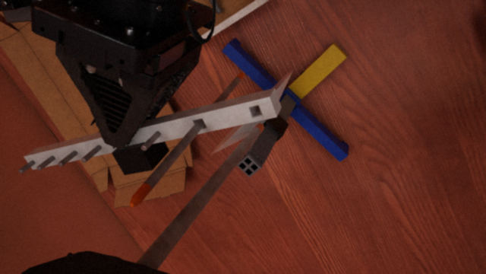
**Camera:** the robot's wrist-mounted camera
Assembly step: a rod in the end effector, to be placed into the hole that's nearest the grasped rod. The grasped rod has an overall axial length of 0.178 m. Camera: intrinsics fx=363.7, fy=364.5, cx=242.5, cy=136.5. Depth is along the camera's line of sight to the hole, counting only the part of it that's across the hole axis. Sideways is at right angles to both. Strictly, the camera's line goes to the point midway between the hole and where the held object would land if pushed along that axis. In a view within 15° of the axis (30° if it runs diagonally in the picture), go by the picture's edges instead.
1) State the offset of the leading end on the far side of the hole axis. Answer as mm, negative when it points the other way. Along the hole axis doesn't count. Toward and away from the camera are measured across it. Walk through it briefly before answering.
Leading end at (261, 125), hole at (255, 111)
Gap along the axis ≈ 2.5 mm
Pushed straight in, it lands at (262, 123)
Its miss has a component of 6.9 px away from the camera
Scale that way ≈ 1.43 px/mm
Offset = 6.9 / 1.43 = 4.8 mm
=> 4.8

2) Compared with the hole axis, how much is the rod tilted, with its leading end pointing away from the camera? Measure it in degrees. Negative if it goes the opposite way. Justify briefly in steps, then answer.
If it were straight, the rod would be seen about 30° from end-on
It's seen about 19° from end-on
Its back end leans 30 - 19 = 11° toward the camera, so its leading end points away from the camera
=> 11

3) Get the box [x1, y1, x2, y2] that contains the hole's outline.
[248, 105, 261, 117]

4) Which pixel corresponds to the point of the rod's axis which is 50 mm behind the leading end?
(240, 151)

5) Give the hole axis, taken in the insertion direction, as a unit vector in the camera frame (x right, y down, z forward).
[0.29, -0.46, 0.84]

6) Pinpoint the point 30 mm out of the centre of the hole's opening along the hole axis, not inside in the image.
(240, 134)

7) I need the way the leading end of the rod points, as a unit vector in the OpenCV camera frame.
[0.25, -0.28, 0.93]

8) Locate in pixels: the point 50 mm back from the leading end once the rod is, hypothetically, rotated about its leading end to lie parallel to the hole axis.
(236, 169)
